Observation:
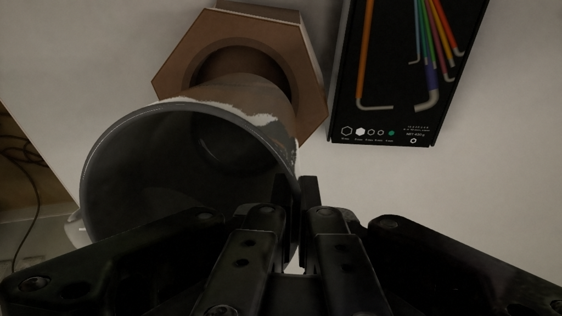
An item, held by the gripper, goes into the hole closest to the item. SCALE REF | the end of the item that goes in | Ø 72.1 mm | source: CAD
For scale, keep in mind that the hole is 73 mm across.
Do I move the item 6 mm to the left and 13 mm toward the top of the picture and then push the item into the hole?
Yes. It's already straight, so go ahead.
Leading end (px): (242, 126)
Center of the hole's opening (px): (239, 98)
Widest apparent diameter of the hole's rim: 105 px
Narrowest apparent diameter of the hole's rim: 100 px
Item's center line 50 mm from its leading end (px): (228, 150)
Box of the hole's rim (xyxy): [188, 45, 291, 148]
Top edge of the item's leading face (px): (241, 72)
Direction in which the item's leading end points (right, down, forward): [0.07, -0.33, 0.94]
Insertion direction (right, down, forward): [0.07, -0.33, 0.94]
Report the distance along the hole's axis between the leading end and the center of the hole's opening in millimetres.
Hard to tell when looking along the axis: roughly 0 to 32 mm. A look from the side would help.
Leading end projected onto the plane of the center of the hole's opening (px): (248, 116)
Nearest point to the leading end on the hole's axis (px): (232, 107)
